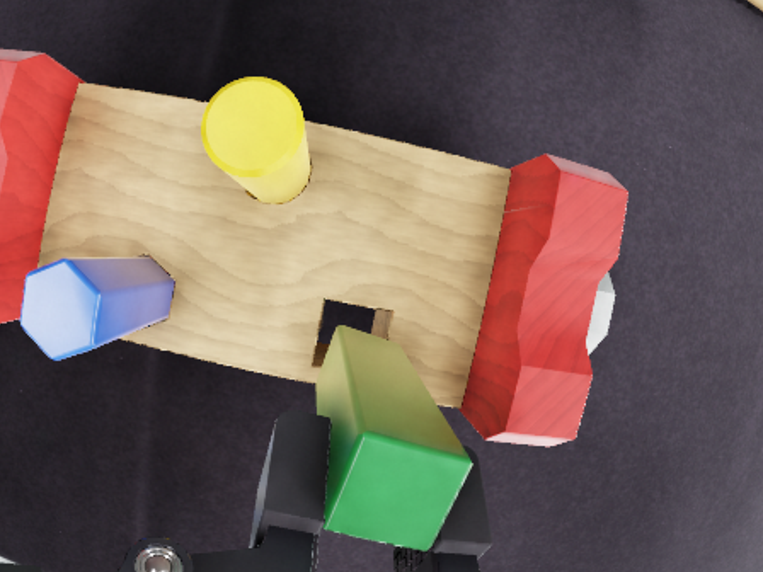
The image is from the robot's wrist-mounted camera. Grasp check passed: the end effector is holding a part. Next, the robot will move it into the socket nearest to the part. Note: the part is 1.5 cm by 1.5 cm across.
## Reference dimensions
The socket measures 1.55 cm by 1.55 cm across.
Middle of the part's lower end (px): (358, 364)
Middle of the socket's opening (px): (352, 338)
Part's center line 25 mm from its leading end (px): (371, 408)
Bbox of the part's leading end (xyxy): [314, 322, 402, 404]
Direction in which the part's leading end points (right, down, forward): [-0.11, -0.10, 0.99]
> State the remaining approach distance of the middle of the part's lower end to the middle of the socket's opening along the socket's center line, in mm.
Can't tell exactly when looking along the axis: about 0 to 9 mm. A look from the side would help.
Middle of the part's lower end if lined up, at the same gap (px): (353, 343)
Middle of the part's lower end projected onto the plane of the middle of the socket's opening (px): (356, 359)
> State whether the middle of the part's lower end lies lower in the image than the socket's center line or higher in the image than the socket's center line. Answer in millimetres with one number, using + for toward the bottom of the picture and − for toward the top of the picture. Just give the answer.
5
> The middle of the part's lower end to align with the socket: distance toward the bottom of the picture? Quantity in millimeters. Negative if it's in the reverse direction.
-5
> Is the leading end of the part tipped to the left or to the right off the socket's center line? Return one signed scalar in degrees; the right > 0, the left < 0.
-1
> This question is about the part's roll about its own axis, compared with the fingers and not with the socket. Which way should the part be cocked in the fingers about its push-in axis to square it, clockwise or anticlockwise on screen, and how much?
anticlockwise, 5°
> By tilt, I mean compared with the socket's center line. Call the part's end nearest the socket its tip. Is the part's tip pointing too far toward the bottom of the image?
No
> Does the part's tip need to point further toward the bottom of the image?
Yes
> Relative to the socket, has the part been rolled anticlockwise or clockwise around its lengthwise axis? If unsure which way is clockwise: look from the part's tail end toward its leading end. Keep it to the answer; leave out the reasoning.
Clockwise
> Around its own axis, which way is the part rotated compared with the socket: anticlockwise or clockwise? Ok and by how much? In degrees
8 degrees clockwise
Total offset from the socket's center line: 5 mm
